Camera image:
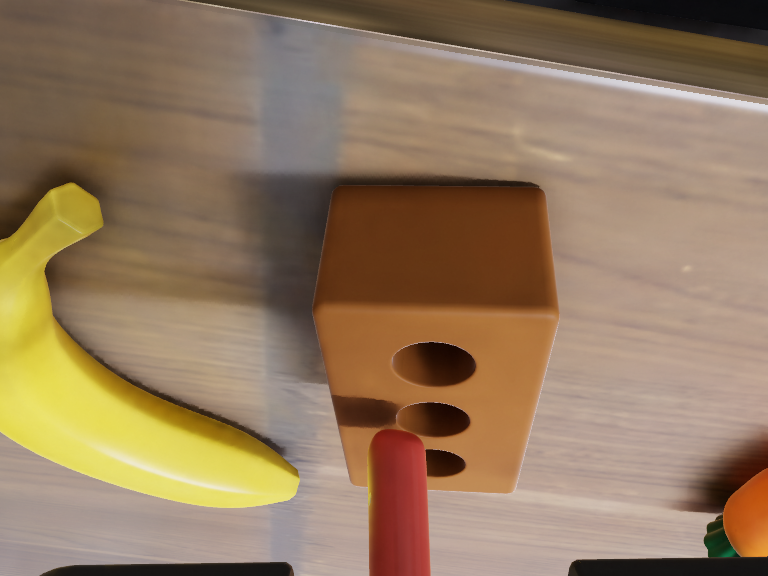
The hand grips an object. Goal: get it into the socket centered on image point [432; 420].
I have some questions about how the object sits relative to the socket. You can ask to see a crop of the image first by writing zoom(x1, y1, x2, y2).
zoom(250, 316, 510, 576)
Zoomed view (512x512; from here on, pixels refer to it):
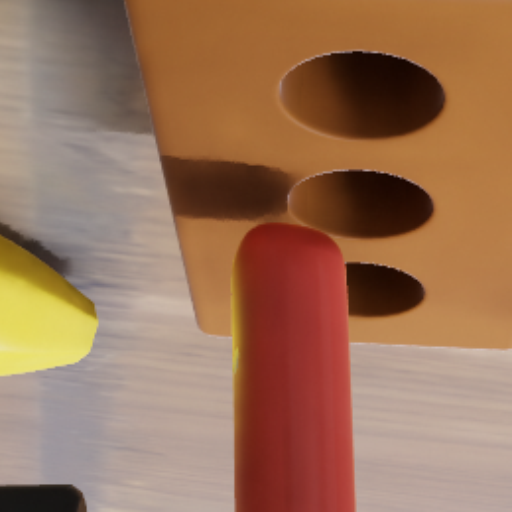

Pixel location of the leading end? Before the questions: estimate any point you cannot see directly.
(287, 233)

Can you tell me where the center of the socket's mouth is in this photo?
(359, 206)

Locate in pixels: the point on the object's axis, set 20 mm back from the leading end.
(279, 379)

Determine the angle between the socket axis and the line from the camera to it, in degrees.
61.9

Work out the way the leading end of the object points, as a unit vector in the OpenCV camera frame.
[0.06, -0.77, 0.64]

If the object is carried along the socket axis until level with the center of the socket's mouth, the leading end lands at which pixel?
(290, 193)

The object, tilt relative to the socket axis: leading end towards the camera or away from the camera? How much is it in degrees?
0.8° away

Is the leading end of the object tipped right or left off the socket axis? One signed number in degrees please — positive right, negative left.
-0.5

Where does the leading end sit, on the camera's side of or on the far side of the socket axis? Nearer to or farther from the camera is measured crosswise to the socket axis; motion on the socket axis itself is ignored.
Camera's side

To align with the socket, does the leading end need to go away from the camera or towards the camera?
Away
